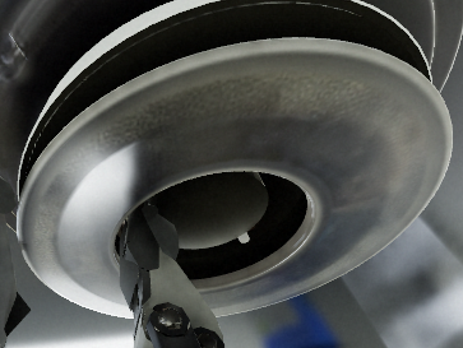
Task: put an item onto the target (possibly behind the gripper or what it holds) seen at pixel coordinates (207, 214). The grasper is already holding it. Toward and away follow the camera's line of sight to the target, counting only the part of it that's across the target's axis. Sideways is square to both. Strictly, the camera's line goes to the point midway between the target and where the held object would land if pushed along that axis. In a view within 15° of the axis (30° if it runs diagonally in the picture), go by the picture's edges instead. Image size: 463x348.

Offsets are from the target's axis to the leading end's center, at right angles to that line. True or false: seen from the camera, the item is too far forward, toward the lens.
False

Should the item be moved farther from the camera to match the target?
No

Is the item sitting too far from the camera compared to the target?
Yes

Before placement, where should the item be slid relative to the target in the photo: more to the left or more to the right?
It should be slid more to the right.

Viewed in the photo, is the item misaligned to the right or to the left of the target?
Left

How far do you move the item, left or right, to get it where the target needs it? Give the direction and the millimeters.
3 mm right
